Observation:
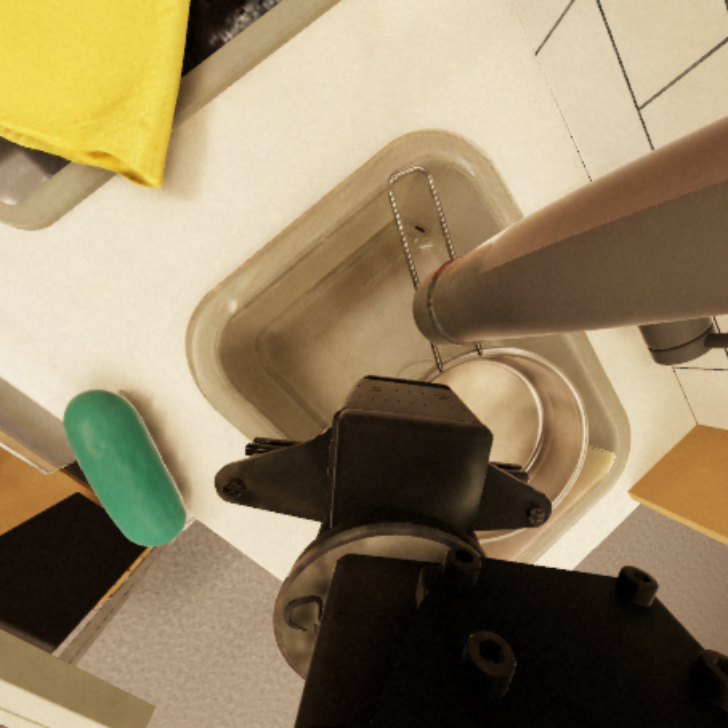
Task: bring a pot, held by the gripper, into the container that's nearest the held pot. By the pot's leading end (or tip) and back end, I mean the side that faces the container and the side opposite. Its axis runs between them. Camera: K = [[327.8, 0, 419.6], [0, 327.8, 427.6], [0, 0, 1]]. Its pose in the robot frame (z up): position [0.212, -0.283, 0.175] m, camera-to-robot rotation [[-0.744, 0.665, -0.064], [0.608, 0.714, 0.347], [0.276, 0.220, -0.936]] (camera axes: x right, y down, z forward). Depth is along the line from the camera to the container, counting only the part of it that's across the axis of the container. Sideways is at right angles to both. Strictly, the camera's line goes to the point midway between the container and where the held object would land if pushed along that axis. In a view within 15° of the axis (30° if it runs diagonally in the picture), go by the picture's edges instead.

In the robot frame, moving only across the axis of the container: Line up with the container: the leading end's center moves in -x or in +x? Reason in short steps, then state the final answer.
Move down in the image ≈ -8.6 mm, along [0.92, 0.39, 0.00]
Move away from the camera ≈ -4.8 mm, along [-0.39, 0.92, 0.00]
x: -8.6 × 0.92 + -4.8 × -0.39 = -6.0 mm
So: -x

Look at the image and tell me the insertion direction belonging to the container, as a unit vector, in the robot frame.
[0.00, 0.00, -1.00]

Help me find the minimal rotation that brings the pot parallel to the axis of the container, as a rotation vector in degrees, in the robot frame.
[1, -9, 0]

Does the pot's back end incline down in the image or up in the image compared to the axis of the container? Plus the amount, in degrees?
Down, 8 degrees

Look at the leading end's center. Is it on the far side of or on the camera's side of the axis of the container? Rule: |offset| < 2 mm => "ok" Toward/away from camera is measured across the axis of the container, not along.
Far side

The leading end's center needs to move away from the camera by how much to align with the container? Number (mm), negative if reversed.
-4.8

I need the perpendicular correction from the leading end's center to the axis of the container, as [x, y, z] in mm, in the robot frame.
[-6.1, -7.7, 0.0]
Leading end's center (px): [471, 434]
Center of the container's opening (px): [462, 412]
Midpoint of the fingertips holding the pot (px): [392, 431]
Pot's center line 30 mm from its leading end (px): [492, 457]
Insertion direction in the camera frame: [-0.28, -0.22, 0.94]
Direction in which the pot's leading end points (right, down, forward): [-0.18, -0.33, 0.93]
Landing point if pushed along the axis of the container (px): [462, 429]
